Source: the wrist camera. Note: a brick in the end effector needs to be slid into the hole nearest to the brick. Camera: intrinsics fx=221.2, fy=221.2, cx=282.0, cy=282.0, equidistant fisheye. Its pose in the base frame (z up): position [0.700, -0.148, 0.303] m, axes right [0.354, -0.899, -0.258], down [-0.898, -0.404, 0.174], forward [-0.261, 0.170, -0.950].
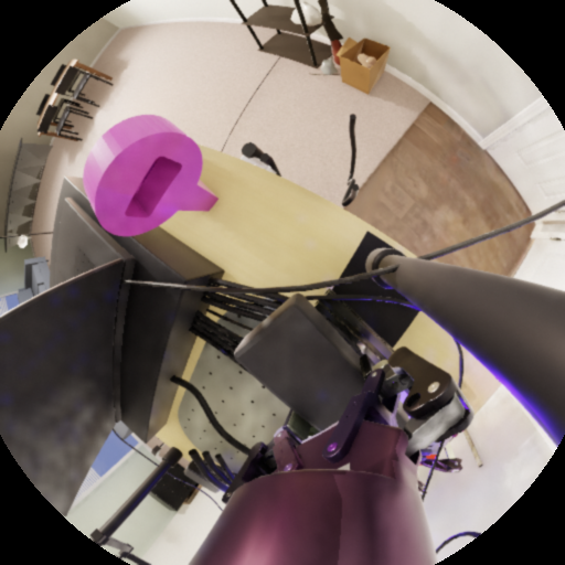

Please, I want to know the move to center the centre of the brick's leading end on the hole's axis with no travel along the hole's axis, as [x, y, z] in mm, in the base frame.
[1.6, -0.7, -1.3]

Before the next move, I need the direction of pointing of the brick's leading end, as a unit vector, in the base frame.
[0.42, 0.90, 0.09]

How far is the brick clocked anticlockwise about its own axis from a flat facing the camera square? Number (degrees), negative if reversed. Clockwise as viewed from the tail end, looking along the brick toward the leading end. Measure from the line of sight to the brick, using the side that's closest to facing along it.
27

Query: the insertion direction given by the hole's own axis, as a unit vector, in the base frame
[0.39, 0.92, 0.00]

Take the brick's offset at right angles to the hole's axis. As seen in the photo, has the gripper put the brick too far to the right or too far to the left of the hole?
It has put it too far to the left.

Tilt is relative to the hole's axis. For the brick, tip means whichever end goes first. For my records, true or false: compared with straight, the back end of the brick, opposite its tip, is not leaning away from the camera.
False

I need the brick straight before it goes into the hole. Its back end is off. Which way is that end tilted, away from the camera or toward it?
Away from the camera.

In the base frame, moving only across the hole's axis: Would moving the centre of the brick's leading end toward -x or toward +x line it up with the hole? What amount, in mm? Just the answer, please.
+x, 1.6 mm
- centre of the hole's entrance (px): (152, 189)
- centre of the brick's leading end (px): (264, 322)
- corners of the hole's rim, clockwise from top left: (159, 154), (184, 165), (149, 218), (122, 216)
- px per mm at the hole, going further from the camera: 0.7
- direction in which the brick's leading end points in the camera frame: [-0.68, -0.73, -0.04]
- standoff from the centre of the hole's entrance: 158.5 mm
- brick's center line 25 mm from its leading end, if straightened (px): (287, 346)
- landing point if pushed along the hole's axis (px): (150, 190)
